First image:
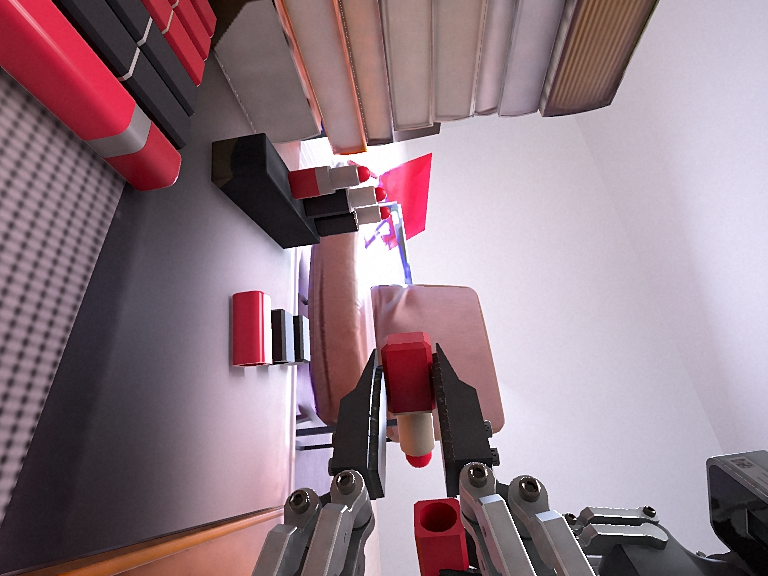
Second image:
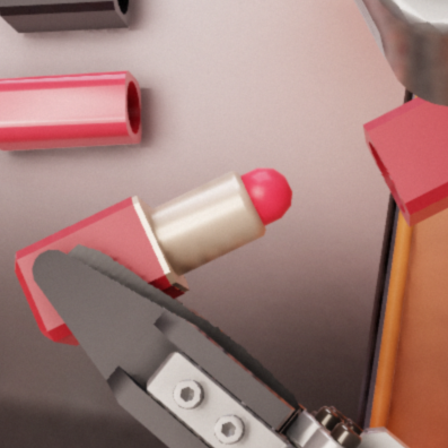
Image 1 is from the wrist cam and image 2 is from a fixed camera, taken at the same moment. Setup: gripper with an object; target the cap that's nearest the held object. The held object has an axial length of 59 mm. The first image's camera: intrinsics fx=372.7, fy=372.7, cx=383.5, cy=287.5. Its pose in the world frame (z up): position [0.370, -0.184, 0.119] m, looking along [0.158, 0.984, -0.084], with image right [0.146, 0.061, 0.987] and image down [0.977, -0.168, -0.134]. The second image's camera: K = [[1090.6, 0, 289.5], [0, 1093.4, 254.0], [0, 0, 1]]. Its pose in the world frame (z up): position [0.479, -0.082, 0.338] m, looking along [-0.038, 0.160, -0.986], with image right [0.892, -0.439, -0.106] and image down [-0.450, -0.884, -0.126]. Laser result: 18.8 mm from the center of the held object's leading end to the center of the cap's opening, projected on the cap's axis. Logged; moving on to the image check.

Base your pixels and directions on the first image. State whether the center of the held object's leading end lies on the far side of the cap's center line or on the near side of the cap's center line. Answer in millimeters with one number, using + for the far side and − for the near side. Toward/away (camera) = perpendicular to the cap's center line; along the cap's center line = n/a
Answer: 9.5
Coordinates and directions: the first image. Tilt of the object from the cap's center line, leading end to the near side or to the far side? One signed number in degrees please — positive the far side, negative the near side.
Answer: -1
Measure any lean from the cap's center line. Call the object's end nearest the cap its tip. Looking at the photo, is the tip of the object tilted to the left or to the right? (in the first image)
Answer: To the left.
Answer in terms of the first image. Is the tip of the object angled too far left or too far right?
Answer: Too far left
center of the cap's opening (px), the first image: (437, 516)
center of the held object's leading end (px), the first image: (419, 464)
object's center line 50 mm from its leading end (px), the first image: (407, 358)
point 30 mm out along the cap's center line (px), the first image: (428, 453)
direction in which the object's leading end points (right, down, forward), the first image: [0.12, 0.98, 0.14]
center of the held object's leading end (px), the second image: (288, 183)
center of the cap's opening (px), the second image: (386, 177)
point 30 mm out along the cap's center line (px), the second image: (257, 243)
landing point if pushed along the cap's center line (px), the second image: (367, 143)
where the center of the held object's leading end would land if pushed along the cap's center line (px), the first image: (425, 501)
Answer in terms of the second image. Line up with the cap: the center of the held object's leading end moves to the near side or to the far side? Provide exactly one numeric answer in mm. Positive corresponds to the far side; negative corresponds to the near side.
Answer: -6.7
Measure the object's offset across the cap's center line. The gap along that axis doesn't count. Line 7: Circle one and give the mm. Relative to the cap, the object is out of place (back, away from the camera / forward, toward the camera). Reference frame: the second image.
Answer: Back, away from the camera, 6.7 mm
